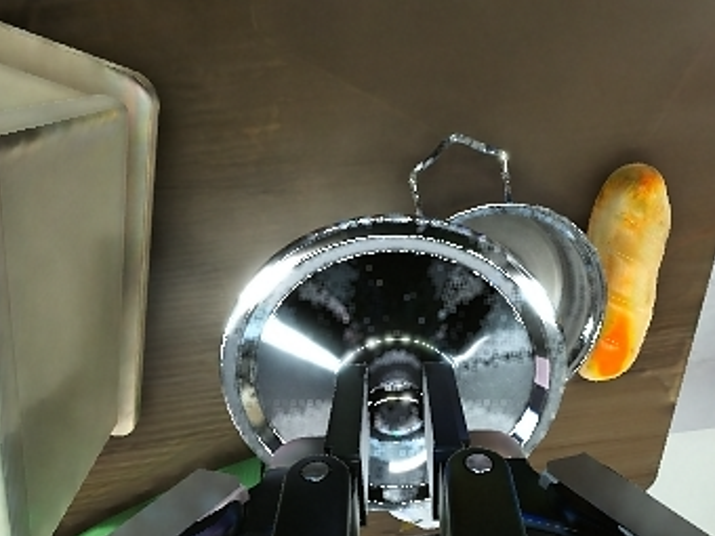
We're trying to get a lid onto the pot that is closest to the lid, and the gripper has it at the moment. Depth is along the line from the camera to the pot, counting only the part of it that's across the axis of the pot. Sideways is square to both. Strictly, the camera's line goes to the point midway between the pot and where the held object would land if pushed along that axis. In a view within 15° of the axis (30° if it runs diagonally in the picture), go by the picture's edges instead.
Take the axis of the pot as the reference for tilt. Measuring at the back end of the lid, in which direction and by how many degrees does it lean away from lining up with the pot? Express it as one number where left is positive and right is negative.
+4.9°

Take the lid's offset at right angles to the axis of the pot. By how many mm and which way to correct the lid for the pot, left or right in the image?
38.6 mm right

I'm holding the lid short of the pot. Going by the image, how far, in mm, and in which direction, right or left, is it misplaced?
38.6 mm, left

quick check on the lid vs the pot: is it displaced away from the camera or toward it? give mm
toward the camera, 30.7 mm

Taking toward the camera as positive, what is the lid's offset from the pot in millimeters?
30.7 mm

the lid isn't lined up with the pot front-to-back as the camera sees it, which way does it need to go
back, away from the camera

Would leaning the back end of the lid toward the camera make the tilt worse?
Yes
